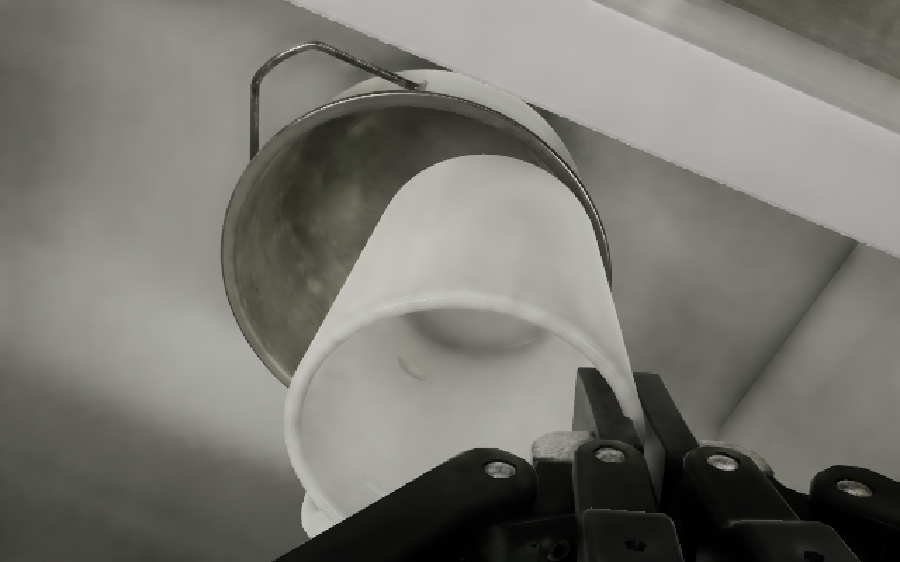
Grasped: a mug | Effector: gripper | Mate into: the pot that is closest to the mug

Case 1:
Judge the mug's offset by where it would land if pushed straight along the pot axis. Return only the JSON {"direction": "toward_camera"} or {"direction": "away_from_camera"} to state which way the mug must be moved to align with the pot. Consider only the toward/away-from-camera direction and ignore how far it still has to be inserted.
{"direction": "away_from_camera"}
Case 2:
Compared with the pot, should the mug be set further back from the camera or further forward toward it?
Further back
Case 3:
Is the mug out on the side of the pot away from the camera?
No
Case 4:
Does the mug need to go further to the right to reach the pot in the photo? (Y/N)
N
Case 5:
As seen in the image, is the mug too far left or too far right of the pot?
Too far right
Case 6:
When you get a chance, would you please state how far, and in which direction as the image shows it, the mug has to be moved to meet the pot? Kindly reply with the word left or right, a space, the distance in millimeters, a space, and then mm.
left 19.6 mm
